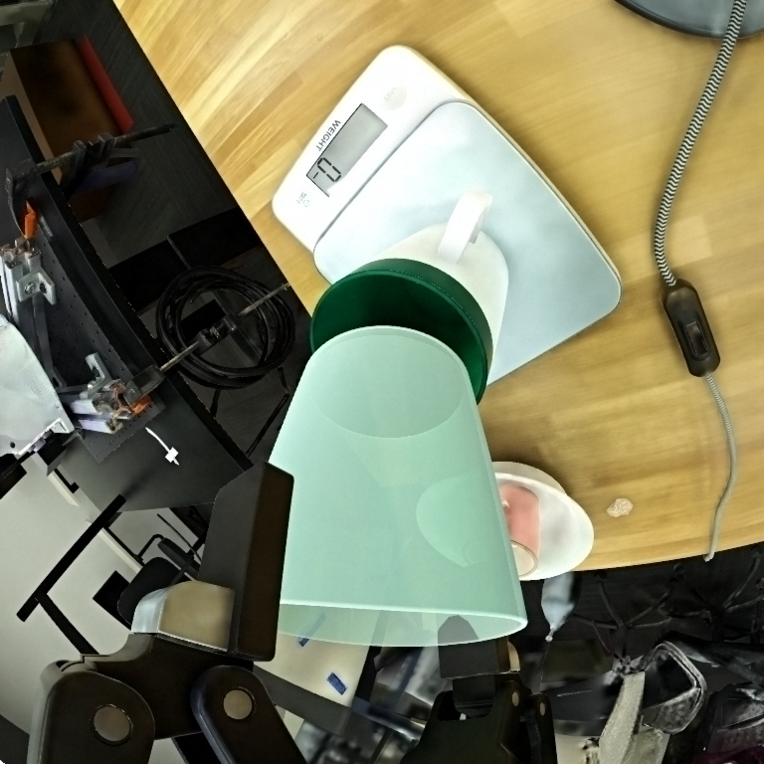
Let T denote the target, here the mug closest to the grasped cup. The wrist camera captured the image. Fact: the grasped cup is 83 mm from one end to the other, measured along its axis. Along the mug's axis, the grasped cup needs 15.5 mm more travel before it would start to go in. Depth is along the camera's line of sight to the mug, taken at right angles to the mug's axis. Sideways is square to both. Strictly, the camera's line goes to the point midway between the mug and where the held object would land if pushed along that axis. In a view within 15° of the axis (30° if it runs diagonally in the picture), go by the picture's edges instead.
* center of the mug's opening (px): [391, 361]
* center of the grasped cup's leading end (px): [386, 387]
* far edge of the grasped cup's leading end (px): [355, 430]
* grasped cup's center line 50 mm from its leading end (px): [379, 519]
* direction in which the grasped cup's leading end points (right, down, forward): [0.04, -0.73, 0.68]
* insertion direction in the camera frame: [0.39, -0.56, 0.73]
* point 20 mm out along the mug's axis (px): [370, 391]
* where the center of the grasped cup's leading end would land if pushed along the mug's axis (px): [401, 364]
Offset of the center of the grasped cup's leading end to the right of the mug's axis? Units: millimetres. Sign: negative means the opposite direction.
3.8
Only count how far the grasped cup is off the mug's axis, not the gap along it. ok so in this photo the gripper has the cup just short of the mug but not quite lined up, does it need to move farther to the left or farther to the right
farther to the left
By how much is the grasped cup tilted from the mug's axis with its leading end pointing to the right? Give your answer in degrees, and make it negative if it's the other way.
-23
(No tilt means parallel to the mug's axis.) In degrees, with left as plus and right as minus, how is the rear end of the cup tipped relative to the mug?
-23°
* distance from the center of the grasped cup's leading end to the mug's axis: 4.1 mm
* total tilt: 23 deg
